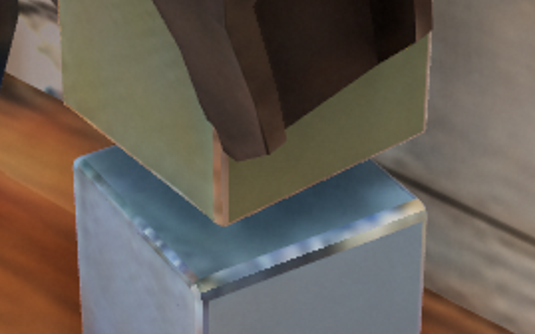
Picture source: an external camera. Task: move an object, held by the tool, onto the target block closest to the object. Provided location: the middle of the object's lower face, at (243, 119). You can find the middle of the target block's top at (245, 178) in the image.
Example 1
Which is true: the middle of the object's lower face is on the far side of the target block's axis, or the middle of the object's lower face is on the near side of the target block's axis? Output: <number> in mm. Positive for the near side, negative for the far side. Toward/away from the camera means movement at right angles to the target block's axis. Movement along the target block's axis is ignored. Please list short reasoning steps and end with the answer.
Bottom at (243, 119), target block at (245, 178)
Gap along the axis ≈ 5.3 mm
Pushed straight on, it lands at (243, 157)
Its miss has a component of 20.6 px to the far side
Scale that way ≈ 5.08 px/mm
Offset = 20.6 / 5.08 = 4.1 mm
So: -4.1
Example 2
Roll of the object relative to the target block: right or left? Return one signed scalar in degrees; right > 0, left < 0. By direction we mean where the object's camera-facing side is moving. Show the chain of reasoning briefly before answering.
Across its bottom, its midline runs from (136, 165) to (343, 75)
Matched to the target block, that would run from (128, 158) to (352, 81)
So it's rolled about 7° right
So: 7
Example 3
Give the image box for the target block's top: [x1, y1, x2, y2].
[68, 81, 432, 291]
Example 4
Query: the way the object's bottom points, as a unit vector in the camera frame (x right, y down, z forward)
[0.04, 0.83, 0.55]
